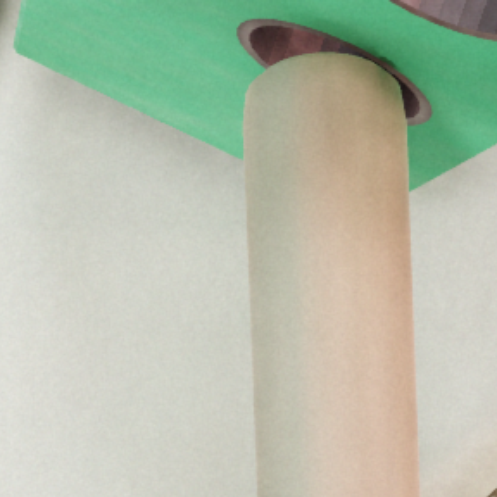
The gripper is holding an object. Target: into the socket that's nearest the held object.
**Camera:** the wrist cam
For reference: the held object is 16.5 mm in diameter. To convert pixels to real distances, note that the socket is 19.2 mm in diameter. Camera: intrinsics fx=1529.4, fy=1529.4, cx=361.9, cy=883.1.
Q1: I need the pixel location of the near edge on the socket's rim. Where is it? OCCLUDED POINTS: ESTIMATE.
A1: x=345, y=46
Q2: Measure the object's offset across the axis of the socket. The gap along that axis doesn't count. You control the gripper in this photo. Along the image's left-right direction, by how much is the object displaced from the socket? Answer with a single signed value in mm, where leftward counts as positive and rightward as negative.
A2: +1.0 mm
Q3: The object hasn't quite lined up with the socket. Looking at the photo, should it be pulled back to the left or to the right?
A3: It should be pulled back to the right.
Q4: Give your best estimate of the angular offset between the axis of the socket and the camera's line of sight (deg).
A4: 74
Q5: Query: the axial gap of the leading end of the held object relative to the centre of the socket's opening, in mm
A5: 2.9
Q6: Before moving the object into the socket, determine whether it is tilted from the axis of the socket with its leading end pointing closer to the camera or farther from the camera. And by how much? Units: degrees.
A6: 13° farther
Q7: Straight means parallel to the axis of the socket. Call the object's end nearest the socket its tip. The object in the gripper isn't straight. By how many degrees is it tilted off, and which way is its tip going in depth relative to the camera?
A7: 13°, tip away from the camera
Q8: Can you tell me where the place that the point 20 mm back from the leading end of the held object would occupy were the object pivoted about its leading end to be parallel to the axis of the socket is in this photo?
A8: x=255, y=274
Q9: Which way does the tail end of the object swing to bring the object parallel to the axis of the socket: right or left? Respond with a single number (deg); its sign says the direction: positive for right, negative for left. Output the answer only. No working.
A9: -21
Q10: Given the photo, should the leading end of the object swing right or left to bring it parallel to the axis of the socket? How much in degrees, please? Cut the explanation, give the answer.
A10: 21° right
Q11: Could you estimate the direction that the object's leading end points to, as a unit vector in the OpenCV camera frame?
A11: [-0.04, -1.00, -0.01]
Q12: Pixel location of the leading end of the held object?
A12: x=322, y=78
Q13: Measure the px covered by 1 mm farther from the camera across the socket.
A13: 3.0
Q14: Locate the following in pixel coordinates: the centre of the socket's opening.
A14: x=334, y=74
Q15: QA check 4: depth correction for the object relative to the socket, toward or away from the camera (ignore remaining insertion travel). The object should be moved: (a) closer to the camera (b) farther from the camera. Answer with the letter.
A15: b
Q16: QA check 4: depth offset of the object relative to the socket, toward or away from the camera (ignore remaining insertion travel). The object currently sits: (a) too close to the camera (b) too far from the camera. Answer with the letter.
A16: a
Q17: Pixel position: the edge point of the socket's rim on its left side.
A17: x=248, y=35
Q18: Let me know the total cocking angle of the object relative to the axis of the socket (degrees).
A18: 24
